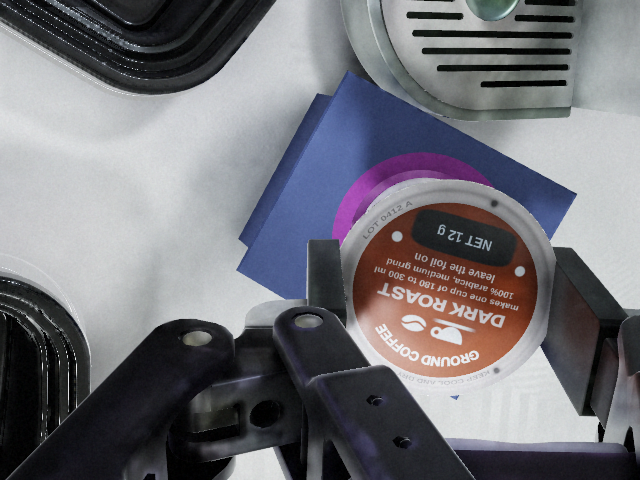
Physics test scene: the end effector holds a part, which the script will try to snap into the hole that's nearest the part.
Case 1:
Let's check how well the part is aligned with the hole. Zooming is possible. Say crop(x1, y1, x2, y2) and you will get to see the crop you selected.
crop(260, 70, 570, 380)
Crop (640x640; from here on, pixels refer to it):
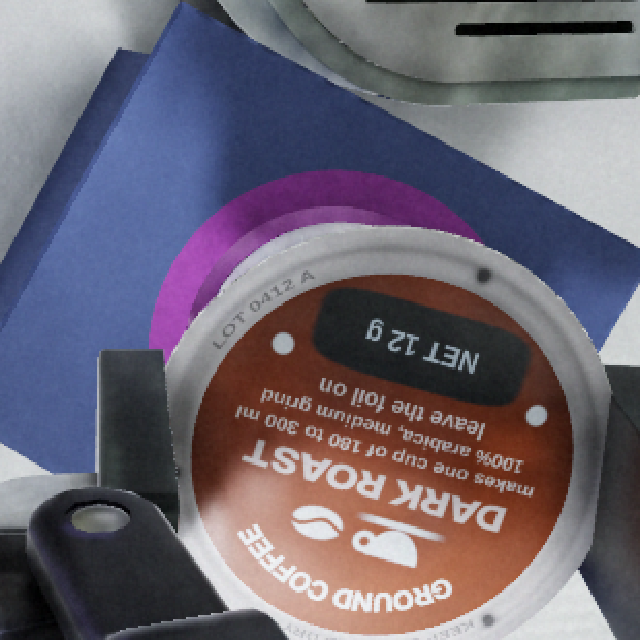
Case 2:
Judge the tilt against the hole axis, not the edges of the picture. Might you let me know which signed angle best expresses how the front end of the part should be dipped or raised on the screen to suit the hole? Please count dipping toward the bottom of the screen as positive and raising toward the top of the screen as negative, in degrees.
+15°
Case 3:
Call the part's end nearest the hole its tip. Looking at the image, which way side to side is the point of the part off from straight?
Left
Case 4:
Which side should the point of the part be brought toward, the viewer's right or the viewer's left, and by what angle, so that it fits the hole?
The viewer's right, 6°
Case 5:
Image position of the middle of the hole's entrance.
[331, 354]
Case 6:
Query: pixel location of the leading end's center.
[335, 355]
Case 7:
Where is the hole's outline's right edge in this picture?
[484, 354]
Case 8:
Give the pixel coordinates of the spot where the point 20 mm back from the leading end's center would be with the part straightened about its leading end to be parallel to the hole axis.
[335, 354]
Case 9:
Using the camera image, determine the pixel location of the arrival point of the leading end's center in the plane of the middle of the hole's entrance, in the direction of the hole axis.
[335, 355]
